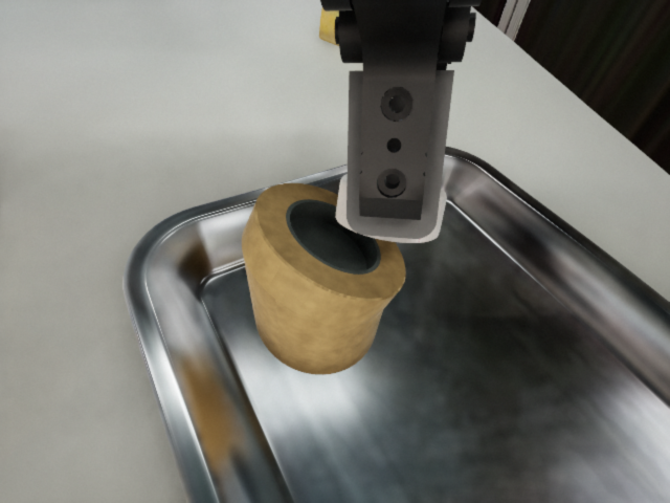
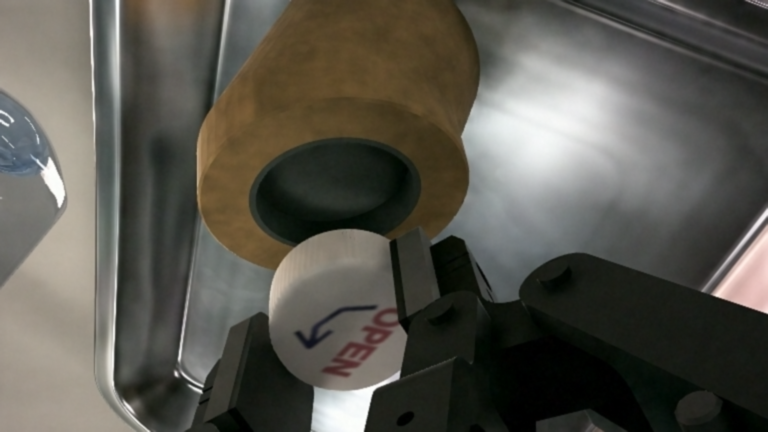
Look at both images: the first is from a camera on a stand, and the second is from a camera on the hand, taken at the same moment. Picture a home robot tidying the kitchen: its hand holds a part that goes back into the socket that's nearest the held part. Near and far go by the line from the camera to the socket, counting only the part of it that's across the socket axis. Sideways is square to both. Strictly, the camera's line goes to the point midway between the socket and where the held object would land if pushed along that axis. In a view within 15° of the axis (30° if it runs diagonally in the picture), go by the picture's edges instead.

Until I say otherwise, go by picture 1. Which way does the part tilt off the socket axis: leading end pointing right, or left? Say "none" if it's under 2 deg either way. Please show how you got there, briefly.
Leading end at [387, 223]
10 mm back along its center line: [393, 191]
If it were straight, that would be at [405, 197]
The difference has a component of 13.6 px left
At about 3.4 px/mm, that's 13.6 / 3.4 = 4.0 mm
Its back end leans asin(4.0 / 10) = 24° that way, so its leading end points right
Answer: right
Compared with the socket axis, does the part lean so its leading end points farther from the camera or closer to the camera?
closer
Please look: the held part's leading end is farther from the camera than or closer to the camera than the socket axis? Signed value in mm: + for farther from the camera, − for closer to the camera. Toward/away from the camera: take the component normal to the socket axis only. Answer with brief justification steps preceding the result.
Picture 1: leading end at [387, 223], socket at [335, 234]
Picture 2: leading end at [345, 296], socket at [336, 198]
Let g be the gap along the axis, d the offset away from picture 1's camera, and s the offset to the right in picture 1
s ≈ 11.8 mm
In picture 1 it looks 11.3 mm out along the axis: 0.86 g + 0.51 d - 0.03 s = 11.3
In picture 2 it looks -0.7 mm across the axis (right is positive): 0.94 d + 0.33 s = -0.7
Solving: g = 16.4 mm, d = -4.9 mm
Answer: -4.9
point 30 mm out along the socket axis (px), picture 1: [381, 161]
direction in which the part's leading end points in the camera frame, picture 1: [-0.12, 0.92, 0.38]
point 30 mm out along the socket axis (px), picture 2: [351, 319]
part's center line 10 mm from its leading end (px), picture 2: [348, 323]
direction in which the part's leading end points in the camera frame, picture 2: [-0.09, -0.45, 0.89]
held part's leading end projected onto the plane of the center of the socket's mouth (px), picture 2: [337, 235]
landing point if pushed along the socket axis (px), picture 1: [360, 259]
